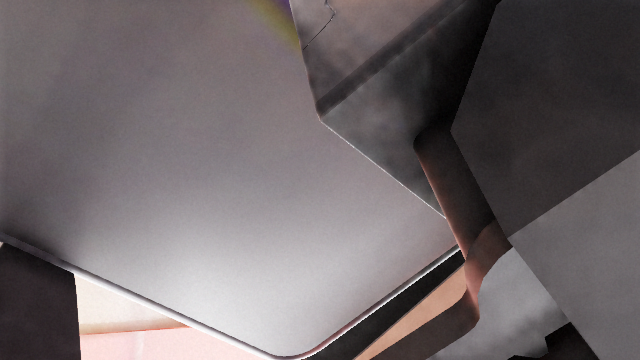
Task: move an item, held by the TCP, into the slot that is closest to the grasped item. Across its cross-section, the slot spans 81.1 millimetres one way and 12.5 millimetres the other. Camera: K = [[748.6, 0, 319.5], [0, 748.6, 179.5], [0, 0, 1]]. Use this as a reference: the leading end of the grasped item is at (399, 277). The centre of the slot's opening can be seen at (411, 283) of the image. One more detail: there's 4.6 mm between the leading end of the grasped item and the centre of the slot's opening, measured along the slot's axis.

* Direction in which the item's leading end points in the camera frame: [0.65, 0.45, 0.61]
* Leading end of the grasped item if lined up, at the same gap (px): (399, 277)
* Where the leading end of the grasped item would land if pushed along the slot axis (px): (411, 283)
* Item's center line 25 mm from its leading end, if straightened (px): (331, 241)
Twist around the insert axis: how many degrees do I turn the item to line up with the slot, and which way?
3°, counterclockwise
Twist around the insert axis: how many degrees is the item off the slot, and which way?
3°, clockwise
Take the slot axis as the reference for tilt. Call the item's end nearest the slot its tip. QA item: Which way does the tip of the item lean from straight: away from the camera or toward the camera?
The tip leans 4° away from the camera.
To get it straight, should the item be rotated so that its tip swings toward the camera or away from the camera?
Toward the camera
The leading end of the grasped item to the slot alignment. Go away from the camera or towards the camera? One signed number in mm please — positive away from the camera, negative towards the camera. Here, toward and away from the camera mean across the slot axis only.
-0.1
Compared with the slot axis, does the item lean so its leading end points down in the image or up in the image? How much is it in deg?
3° down
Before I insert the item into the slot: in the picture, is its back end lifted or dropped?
Lifted
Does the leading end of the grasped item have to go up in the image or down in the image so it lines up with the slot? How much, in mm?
0.0 mm
